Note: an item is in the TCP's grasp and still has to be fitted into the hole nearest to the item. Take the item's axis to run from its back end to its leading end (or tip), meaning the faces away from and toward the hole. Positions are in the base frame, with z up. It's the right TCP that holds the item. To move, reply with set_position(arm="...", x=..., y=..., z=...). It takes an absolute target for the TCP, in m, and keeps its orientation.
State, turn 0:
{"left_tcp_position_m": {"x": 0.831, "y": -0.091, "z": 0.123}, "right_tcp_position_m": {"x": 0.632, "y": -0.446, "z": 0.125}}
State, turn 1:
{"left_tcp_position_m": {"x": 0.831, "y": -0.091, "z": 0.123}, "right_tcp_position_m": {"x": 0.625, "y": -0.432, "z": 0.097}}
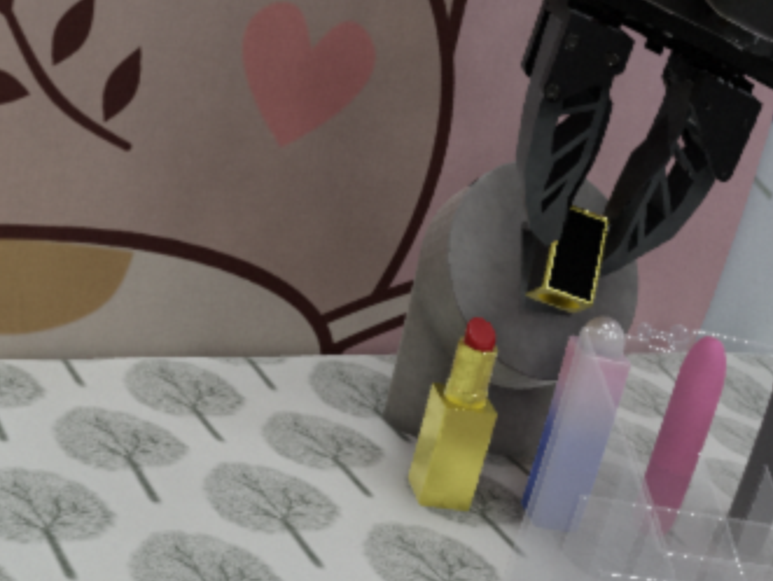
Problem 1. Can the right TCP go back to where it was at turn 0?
set_position(arm="right", x=0.632, y=-0.446, z=0.125)
